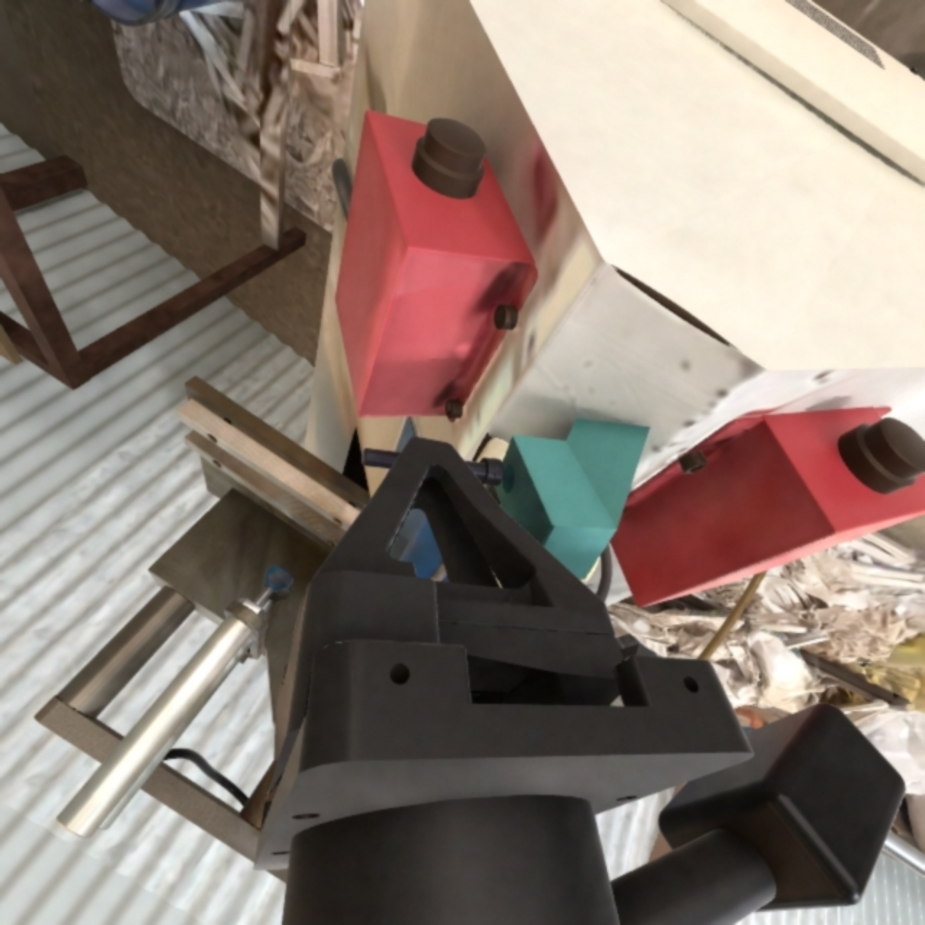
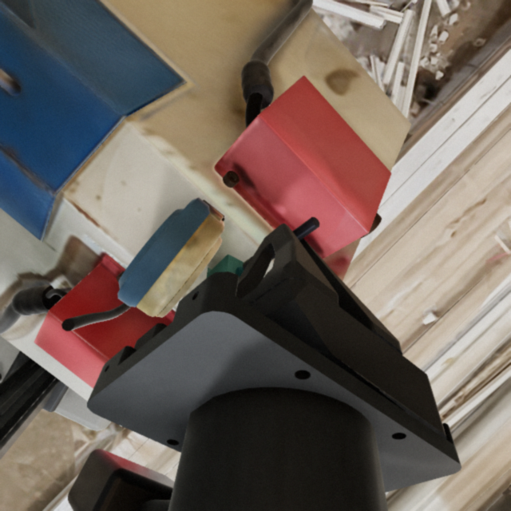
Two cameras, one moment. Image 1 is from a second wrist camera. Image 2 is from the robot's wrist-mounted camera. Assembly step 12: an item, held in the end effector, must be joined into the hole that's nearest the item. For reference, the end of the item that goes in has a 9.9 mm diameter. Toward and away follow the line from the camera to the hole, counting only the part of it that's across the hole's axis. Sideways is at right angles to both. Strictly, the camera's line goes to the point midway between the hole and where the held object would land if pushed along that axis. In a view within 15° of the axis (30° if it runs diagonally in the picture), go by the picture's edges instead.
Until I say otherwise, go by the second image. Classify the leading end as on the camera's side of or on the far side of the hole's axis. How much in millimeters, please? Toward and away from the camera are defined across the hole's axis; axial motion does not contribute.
far side, 2 mm
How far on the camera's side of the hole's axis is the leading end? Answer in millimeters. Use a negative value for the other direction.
-2
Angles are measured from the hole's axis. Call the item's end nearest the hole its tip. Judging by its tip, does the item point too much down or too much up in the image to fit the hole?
up
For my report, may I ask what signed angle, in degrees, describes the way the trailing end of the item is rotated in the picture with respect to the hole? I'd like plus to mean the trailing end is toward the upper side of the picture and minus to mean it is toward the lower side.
-4°
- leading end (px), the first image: (498, 472)
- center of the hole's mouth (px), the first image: (508, 479)
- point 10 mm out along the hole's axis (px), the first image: (482, 476)
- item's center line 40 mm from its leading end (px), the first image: (388, 459)
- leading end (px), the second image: (249, 269)
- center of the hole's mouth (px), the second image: (243, 275)
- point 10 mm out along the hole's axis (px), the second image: (255, 265)
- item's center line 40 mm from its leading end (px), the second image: (303, 230)
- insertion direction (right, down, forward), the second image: [-0.61, 0.55, 0.57]
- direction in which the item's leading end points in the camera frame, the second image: [-0.66, 0.49, 0.57]
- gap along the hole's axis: 4 mm
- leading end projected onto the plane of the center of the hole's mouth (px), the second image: (245, 273)
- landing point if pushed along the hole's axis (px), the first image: (507, 473)
